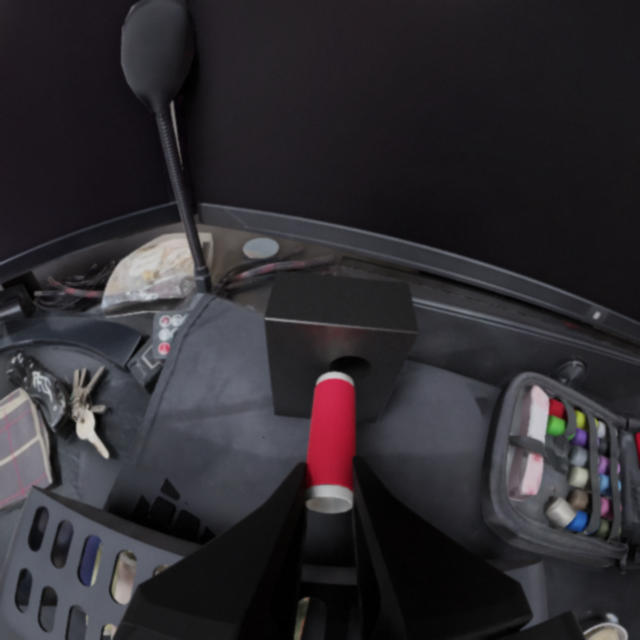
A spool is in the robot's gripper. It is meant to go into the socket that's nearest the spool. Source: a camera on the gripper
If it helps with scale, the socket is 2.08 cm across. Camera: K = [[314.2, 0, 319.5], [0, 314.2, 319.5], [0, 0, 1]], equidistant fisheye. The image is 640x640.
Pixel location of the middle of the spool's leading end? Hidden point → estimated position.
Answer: (335, 384)

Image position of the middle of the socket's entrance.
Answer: (350, 369)

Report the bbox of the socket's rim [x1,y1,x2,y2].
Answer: [328, 355, 372, 381]

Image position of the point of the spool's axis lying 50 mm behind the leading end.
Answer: (329, 486)

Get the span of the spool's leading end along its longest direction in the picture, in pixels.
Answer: 38 px

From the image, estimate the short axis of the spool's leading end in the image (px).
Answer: 26 px

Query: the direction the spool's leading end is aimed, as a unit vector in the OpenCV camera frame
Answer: [0.07, -0.57, 0.82]

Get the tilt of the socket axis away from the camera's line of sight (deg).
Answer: 55°

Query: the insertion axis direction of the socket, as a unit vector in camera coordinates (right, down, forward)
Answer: [0.07, -0.72, 0.69]

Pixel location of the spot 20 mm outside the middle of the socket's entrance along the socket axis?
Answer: (349, 406)

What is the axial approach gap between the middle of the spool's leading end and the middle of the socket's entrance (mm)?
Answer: 10.0 mm

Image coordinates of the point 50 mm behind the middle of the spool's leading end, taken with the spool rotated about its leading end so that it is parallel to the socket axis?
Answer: (329, 495)

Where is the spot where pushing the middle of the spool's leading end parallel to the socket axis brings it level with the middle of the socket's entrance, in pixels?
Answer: (335, 366)

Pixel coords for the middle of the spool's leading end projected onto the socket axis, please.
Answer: (350, 387)

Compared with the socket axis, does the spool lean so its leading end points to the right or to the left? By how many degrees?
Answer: 0°

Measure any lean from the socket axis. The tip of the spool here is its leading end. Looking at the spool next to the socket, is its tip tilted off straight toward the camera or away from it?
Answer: Its tip is tilted off away from the camera.

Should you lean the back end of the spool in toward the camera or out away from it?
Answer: away

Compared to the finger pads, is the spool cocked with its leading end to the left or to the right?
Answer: right

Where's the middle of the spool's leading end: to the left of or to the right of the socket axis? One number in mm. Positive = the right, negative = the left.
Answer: -6.8

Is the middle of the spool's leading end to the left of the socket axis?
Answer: yes
